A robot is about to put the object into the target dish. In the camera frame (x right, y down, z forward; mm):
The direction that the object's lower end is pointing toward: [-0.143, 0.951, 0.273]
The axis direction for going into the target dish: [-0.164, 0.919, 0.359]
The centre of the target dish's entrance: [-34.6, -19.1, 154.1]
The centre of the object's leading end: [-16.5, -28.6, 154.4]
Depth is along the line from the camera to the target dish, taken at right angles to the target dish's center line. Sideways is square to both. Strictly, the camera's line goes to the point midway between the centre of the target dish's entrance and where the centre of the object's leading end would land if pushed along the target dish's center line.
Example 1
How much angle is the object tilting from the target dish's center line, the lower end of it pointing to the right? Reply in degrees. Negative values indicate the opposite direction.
0

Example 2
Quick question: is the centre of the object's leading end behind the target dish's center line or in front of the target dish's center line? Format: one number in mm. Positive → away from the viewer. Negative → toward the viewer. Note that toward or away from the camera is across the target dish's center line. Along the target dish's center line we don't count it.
1.6

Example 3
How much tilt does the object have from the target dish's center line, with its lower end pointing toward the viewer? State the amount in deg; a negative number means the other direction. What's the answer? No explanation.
5

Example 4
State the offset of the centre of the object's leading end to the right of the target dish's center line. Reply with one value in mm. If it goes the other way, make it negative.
16.7
